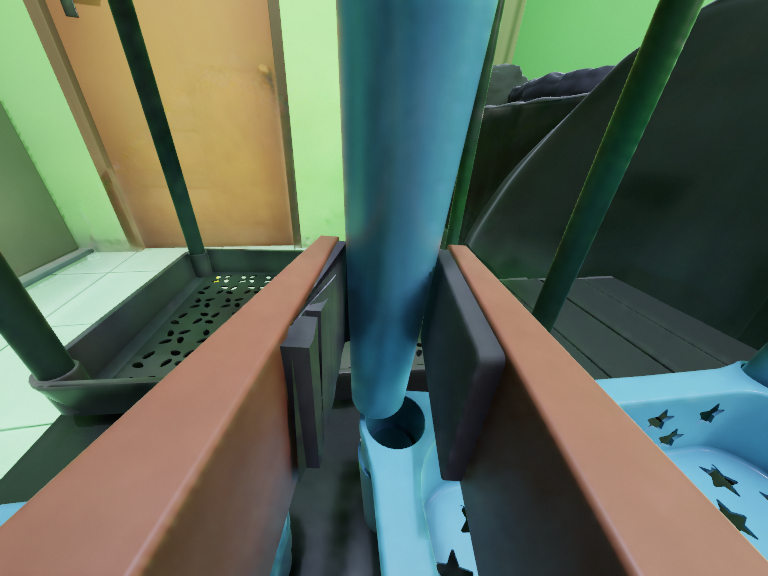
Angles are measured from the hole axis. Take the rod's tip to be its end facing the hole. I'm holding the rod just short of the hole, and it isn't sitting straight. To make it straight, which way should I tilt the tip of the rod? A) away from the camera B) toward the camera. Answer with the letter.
B
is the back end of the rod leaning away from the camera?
no
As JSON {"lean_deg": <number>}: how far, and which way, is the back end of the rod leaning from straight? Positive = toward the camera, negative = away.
{"lean_deg": 7}
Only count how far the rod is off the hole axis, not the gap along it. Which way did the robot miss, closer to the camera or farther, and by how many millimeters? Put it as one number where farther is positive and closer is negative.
+5.4 mm
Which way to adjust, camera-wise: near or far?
Near.
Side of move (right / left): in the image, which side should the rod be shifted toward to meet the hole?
Right
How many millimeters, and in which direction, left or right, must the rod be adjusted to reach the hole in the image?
6.6 mm, right
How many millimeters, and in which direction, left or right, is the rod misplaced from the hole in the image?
6.6 mm, left
